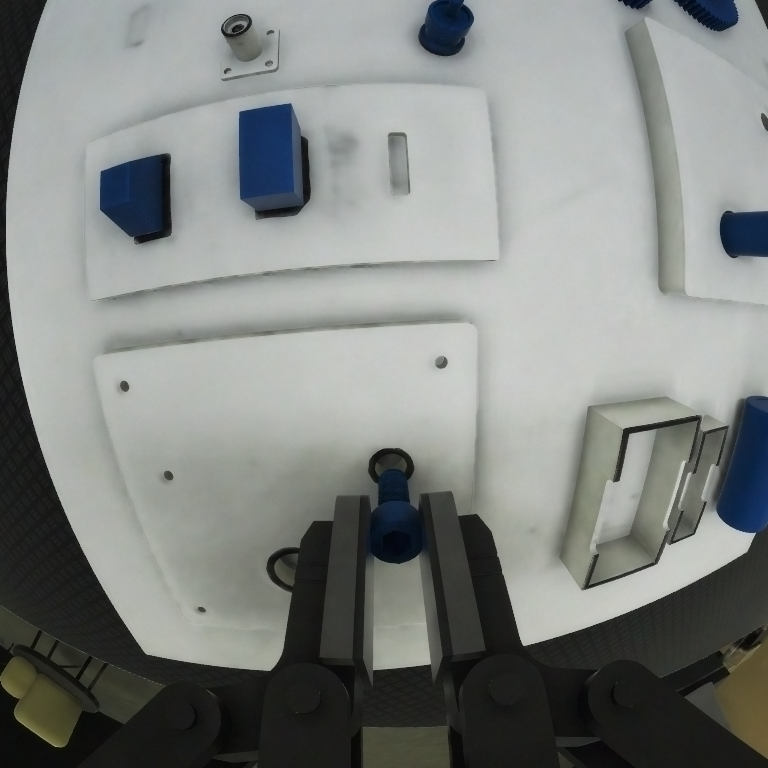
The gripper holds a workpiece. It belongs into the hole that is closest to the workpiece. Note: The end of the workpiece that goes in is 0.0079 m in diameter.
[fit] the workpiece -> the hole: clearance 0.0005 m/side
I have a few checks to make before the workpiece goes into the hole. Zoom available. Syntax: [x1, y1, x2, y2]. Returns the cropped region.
[310, 430, 450, 570]
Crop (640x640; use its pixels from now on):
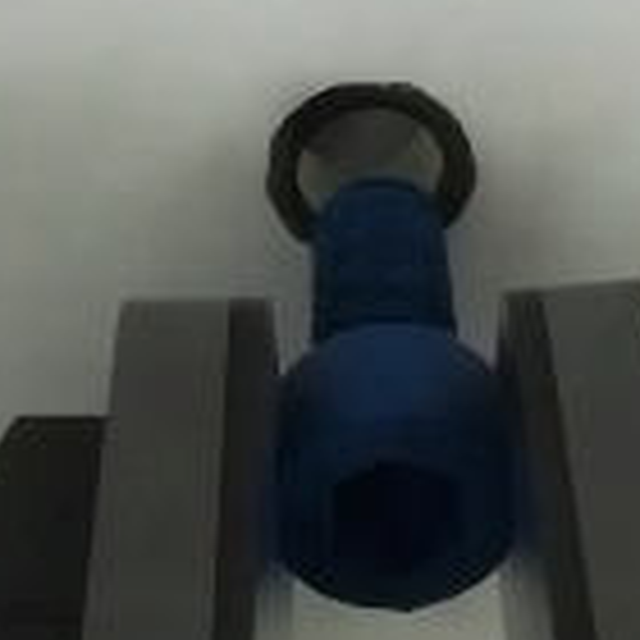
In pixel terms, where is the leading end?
(378, 229)
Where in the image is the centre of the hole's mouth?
(370, 173)
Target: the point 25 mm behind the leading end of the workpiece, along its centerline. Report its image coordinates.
(392, 482)
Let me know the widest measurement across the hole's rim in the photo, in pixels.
147 px
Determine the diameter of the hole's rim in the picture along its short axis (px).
126 px
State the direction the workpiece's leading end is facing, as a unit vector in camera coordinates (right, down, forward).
[-0.01, -0.26, 0.97]
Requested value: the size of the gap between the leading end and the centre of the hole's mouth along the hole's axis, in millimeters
2.2 mm
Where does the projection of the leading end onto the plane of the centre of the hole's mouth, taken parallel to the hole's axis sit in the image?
(375, 212)
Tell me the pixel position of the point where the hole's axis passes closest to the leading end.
(374, 190)
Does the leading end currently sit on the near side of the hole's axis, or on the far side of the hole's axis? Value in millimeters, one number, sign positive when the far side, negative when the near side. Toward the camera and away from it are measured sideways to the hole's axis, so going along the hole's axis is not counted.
2.8
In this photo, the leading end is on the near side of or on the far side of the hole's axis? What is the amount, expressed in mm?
far side, 2.8 mm
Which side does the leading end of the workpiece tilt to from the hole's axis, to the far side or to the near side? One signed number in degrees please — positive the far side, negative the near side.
1
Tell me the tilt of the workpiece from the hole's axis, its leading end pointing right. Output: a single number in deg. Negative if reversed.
4
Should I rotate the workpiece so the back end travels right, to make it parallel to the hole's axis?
yes
